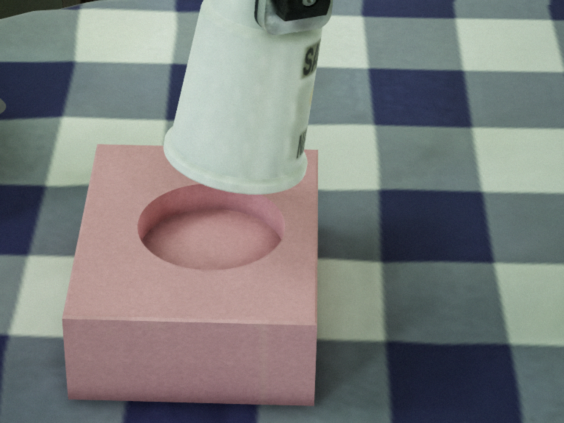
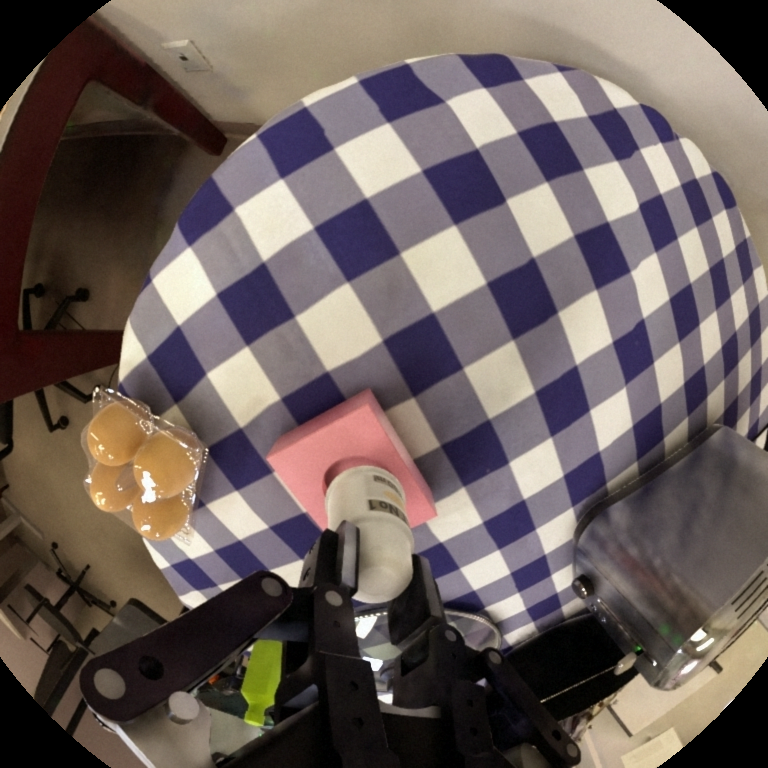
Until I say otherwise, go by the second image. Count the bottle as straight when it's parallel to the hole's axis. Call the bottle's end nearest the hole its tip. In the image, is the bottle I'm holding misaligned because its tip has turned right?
No
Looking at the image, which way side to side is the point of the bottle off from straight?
Left
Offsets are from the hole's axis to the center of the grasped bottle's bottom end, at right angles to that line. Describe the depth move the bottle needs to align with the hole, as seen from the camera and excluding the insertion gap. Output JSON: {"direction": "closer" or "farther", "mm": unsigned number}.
{"direction": "farther", "mm": 6}
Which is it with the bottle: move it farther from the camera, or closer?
Move it farther from the camera, 6 mm.
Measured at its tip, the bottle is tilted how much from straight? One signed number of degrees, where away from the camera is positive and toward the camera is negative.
+11°
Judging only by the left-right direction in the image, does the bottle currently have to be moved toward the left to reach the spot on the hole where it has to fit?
Yes
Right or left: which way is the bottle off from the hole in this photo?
It's off to the right.
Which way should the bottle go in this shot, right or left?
It should go left.
